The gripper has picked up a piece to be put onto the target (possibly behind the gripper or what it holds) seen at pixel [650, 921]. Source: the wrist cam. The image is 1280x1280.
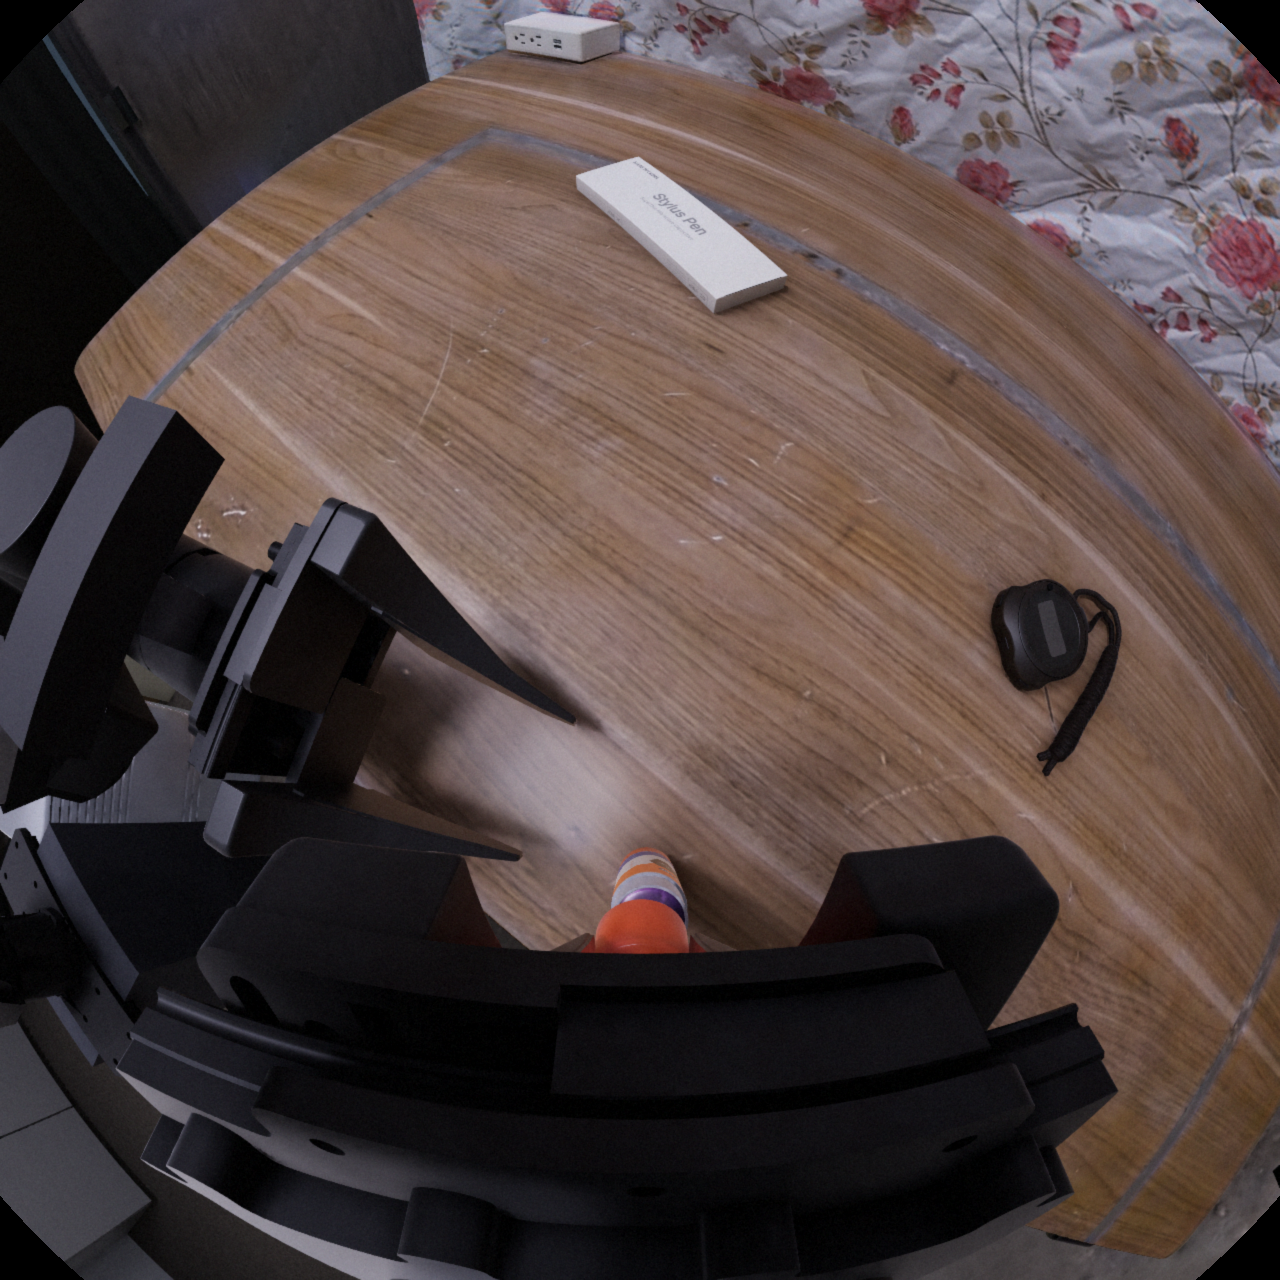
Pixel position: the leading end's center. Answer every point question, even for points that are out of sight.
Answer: (641, 938)

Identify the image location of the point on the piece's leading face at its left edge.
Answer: (595, 938)

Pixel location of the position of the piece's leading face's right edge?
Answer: (687, 937)

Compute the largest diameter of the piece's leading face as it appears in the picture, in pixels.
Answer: 91 px

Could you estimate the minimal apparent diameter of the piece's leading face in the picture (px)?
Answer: 76 px

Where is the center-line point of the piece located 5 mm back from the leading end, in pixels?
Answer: (641, 946)

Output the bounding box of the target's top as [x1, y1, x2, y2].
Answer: [611, 884, 688, 956]

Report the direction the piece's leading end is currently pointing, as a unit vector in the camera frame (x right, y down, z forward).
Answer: [-0.01, 0.00, 1.00]

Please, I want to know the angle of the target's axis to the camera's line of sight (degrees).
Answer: 14°

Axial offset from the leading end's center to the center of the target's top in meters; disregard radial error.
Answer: Hard to tell from nearly end-on: about 0.002 to 0.022 m. A look from the side would settle it.

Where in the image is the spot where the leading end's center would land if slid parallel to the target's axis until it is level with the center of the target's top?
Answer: (641, 927)

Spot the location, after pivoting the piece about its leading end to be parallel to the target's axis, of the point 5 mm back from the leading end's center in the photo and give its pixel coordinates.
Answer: (641, 943)

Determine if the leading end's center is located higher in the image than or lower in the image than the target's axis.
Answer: lower

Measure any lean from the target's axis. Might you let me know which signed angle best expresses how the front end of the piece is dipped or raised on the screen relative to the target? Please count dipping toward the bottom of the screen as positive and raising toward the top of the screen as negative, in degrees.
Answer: -13°

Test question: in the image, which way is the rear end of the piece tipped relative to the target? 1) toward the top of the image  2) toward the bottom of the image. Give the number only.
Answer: 2

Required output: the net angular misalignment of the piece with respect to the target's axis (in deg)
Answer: 13°
